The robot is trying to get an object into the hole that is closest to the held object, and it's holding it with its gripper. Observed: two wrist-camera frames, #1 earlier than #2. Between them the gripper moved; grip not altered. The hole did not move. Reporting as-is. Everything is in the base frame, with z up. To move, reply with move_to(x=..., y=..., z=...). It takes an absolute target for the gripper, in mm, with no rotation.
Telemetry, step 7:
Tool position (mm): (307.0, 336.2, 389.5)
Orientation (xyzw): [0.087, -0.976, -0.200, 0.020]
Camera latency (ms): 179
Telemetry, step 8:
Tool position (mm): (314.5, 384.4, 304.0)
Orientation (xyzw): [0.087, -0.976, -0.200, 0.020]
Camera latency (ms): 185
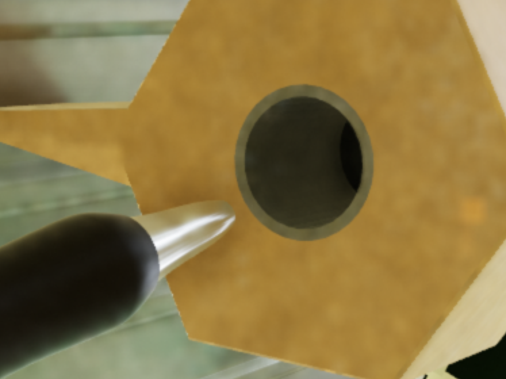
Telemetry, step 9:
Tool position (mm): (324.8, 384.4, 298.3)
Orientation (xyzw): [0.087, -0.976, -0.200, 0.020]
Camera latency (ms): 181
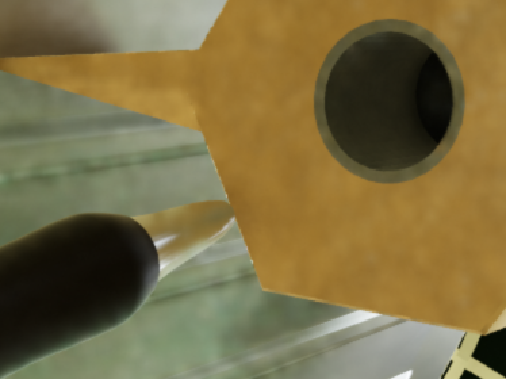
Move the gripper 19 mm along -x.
move_to(x=305.8, y=384.4, z=298.3)
